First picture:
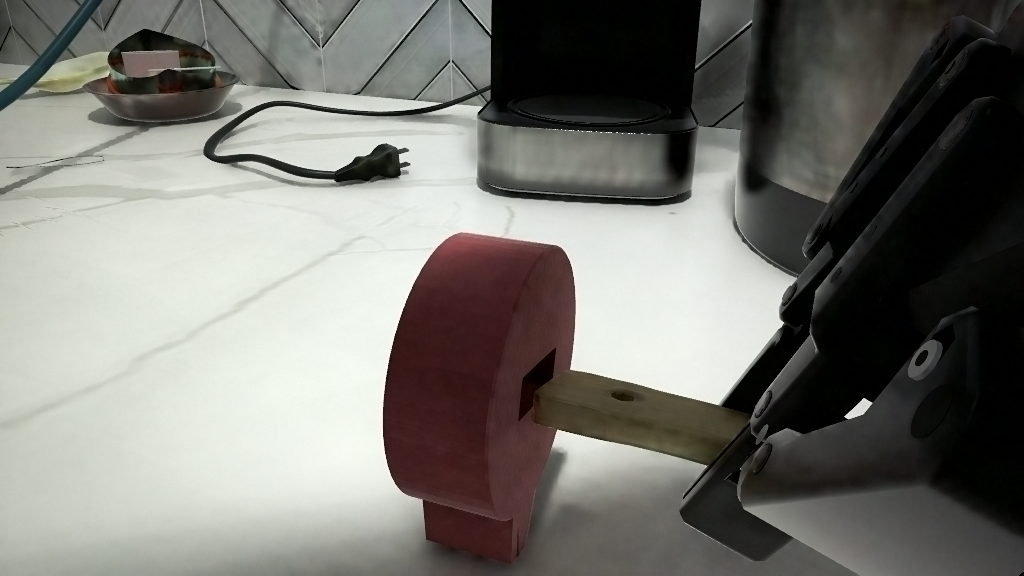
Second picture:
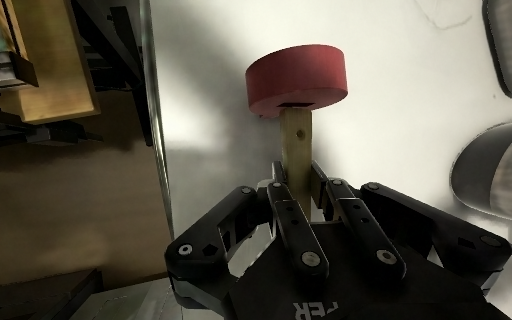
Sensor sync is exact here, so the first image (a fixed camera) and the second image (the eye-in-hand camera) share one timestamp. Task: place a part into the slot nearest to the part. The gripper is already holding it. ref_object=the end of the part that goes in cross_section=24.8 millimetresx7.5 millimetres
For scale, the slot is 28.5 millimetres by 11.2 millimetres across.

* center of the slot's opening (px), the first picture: (538, 381)
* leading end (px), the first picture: (547, 393)
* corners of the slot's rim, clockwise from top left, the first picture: (522, 378), (556, 346), (552, 385), (518, 422)
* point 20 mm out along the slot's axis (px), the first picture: (616, 397)
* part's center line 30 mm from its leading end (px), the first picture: (664, 420)
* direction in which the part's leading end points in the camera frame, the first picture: [-0.91, -0.16, 0.39]
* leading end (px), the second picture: (295, 109)
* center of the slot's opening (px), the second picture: (296, 104)
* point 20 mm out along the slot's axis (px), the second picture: (299, 132)
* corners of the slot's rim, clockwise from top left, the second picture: (275, 106), (283, 102), (316, 102), (307, 106)
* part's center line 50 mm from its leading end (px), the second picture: (298, 176)
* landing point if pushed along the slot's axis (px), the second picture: (295, 105)
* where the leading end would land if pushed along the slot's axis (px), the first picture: (538, 391)
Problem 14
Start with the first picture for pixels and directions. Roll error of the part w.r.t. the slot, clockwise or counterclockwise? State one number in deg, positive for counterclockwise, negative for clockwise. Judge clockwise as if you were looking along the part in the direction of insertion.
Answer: -1
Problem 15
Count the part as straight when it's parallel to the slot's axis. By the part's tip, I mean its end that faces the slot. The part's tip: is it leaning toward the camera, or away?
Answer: away
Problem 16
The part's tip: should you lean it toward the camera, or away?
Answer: toward
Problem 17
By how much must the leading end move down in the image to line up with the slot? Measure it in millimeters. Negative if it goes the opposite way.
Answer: -2.3
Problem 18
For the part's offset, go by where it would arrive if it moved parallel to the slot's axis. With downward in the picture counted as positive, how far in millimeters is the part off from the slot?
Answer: +2.3 mm
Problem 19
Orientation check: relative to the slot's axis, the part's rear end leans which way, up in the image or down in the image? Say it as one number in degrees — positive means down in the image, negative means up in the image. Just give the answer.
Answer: 1
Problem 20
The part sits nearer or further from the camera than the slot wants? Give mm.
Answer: Further, 2.3 mm.
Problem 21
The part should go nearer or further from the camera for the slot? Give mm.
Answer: Nearer, 2.3 mm.
